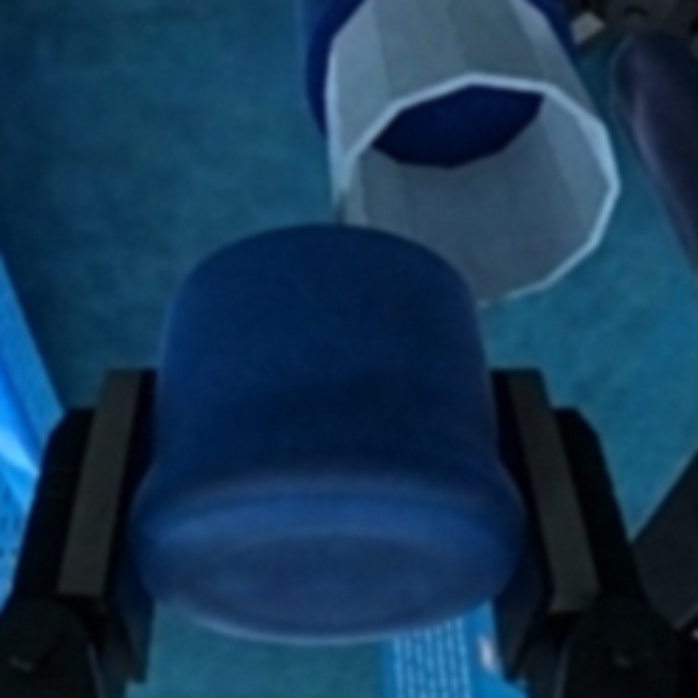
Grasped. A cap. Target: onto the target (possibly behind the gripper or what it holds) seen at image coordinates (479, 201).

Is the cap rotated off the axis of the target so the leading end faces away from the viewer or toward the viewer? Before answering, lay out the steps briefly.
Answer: If it were straight, the cap would be seen about 45° from end-on
It's seen about 51° from end-on
Its tail end leans 51 - 45 = 6° away from the viewer, so its leading end points toward the viewer
Answer: toward
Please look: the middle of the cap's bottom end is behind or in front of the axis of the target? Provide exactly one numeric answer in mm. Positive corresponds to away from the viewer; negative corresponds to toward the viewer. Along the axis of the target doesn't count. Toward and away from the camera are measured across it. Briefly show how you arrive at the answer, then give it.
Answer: Leading end at [322, 337], target at [479, 201]
Gap along the axis ≈ 5.8 mm
Pushed straight on, it lands at [321, 310]
Its miss has a component of 86.2 px away from the viewer
Scale that way ≈ 5.4 px/mm
Offset = 86.2 / 5.4 = 16.0 mm
Answer: +16.0
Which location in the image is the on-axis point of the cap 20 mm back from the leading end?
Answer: [325, 457]
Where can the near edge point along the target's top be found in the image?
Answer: [470, 73]
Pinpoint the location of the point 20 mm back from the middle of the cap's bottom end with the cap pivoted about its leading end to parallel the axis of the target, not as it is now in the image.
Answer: [326, 448]
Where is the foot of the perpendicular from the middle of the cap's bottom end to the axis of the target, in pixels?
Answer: [486, 228]
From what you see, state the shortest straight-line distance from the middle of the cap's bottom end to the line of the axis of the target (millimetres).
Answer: 29.1 mm
